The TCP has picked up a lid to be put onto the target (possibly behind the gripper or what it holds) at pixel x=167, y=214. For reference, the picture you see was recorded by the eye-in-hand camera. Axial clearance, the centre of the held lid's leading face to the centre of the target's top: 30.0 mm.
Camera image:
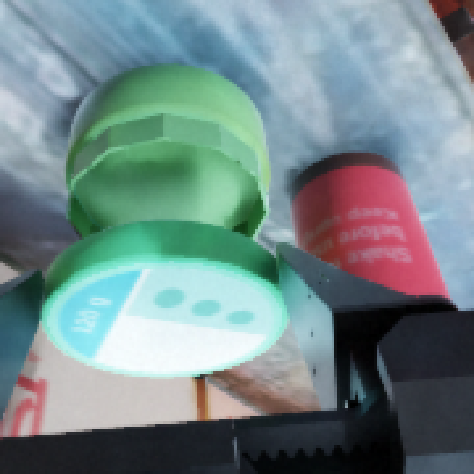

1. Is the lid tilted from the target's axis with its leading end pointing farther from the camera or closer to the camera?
Closer

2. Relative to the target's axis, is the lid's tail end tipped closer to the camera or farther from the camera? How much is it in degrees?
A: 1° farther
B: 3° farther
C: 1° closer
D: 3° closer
B

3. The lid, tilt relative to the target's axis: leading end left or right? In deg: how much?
Left, 1°

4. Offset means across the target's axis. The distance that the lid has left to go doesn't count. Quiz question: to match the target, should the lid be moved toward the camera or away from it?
Toward it
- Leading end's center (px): (165, 288)
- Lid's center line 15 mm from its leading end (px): (165, 325)
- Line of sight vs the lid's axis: 59°
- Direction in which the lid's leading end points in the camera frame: [-0.02, -0.74, 0.67]
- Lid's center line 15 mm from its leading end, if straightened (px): (165, 323)
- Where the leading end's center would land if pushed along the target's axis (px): (166, 227)
